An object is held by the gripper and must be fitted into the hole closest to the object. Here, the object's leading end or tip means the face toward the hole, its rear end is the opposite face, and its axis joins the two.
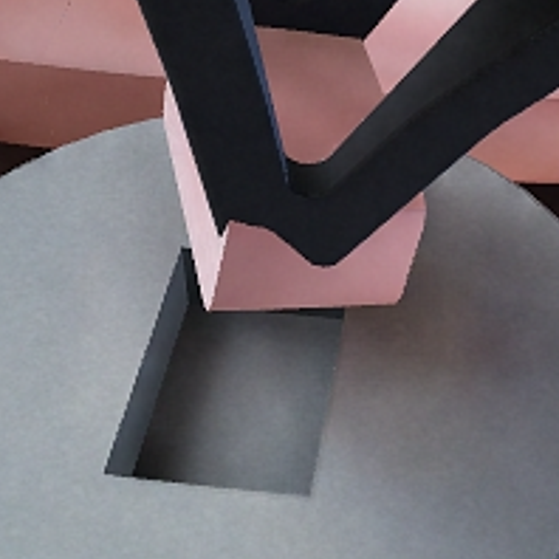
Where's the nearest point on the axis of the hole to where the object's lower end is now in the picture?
(234, 324)

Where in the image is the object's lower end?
(271, 209)

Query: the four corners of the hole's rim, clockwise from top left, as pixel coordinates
(175, 246), (359, 264), (309, 497), (102, 475)

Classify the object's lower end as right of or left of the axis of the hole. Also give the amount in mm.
Right, 6 mm

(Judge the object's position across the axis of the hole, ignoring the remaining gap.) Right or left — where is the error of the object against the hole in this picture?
Right

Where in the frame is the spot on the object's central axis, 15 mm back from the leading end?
(292, 126)

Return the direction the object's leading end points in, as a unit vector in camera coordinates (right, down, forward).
[-0.24, 0.70, 0.68]

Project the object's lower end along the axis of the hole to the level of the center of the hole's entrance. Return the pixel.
(274, 249)

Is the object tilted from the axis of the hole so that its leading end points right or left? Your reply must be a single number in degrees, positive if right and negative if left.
-13

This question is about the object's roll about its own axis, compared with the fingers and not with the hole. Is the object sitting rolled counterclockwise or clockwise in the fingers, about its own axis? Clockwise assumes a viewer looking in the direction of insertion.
Counterclockwise

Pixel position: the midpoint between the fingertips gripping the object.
(272, 164)

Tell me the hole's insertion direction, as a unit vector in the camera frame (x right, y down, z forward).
[-0.01, 0.71, 0.71]

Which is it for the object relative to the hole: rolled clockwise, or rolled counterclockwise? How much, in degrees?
Counterclockwise, 23°

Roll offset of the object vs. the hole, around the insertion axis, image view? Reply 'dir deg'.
ccw 23

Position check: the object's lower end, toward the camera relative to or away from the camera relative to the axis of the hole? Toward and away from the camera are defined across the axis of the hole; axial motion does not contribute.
Away

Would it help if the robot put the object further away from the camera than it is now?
No

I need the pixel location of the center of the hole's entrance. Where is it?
(238, 364)

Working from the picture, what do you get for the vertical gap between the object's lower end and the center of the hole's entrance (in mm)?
8 mm
